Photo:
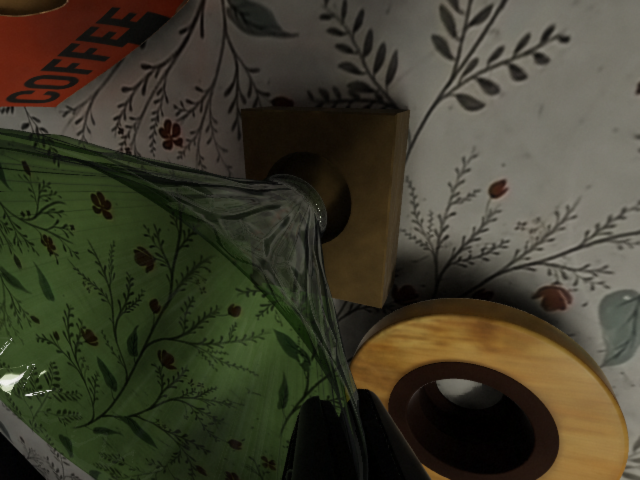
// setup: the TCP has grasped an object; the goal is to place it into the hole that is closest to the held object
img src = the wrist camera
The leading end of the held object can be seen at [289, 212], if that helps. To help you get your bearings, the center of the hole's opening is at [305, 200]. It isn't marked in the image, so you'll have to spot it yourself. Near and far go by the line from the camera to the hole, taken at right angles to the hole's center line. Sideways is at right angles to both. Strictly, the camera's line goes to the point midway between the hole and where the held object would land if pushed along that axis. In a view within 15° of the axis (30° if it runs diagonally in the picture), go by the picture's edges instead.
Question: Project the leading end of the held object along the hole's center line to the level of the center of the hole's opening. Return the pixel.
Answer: [297, 206]

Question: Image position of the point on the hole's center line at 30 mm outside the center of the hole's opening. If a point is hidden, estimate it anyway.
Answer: [265, 225]

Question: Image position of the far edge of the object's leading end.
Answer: [262, 229]

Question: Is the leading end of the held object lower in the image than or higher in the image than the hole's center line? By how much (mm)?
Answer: Lower, 0.5 mm

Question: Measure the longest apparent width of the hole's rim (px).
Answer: 96 px

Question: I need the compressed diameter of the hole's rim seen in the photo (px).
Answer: 83 px

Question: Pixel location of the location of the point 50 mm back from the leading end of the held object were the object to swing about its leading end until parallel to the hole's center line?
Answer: [198, 270]

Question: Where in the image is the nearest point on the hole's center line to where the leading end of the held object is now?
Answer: [297, 205]

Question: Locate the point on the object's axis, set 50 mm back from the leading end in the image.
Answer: [210, 293]

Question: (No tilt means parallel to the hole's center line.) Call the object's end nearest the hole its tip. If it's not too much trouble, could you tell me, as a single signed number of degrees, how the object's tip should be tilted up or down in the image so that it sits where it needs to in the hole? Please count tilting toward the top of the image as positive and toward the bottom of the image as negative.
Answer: -8°

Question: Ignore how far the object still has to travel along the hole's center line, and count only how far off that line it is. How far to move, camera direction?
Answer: 4.3 mm toward the camera.

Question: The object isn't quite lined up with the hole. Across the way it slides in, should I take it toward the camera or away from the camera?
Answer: toward

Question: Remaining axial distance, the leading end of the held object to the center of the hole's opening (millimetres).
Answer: 7.4 mm

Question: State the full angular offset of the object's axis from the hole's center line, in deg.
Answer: 8°
